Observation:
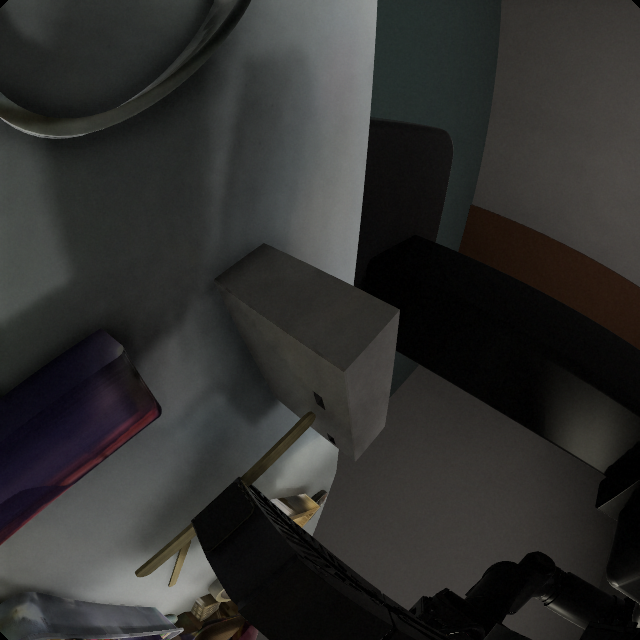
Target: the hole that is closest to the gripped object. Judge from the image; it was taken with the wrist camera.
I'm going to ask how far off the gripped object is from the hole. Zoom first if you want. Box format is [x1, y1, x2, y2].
[240, 380, 350, 490]
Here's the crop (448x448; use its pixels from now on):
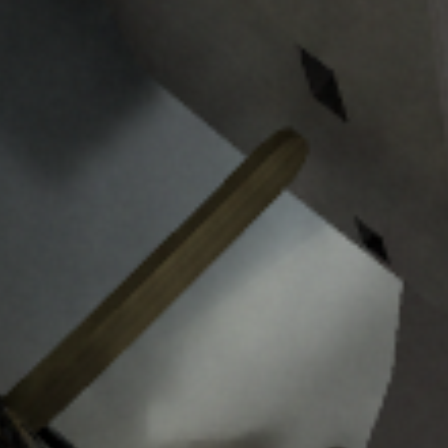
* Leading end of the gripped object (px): (301,137)
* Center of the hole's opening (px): (322,85)
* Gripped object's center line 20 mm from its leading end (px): (167,274)
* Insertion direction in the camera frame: [0.66, -0.62, 0.42]
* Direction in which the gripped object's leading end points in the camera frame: [0.67, -0.62, 0.41]

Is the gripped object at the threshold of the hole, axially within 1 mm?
No
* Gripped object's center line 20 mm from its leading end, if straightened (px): (168,275)
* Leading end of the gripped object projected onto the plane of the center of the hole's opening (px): (330,108)
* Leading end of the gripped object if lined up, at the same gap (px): (293,116)

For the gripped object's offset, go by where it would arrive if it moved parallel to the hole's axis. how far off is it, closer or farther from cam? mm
farther, 5.3 mm

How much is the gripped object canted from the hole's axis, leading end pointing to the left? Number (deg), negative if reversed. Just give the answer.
0

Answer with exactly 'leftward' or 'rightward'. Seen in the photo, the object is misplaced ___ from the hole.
rightward

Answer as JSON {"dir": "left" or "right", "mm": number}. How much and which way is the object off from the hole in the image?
{"dir": "right", "mm": 2.2}
